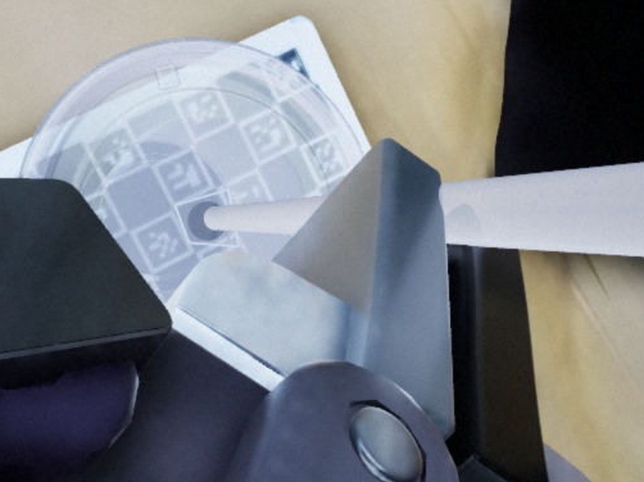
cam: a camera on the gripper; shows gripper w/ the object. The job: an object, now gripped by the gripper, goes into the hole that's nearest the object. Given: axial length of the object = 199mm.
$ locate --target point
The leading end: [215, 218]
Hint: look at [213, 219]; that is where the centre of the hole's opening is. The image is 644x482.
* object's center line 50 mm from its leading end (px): [254, 217]
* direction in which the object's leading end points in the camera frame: [-0.28, -0.04, 0.96]
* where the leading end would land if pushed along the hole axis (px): [203, 218]
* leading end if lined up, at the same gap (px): [226, 220]
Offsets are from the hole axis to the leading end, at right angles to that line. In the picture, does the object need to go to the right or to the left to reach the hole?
It needs to go to the right.
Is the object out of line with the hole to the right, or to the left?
left
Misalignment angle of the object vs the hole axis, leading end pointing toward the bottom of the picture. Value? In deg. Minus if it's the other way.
0
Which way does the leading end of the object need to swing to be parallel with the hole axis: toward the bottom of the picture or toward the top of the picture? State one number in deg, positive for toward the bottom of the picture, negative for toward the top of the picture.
0
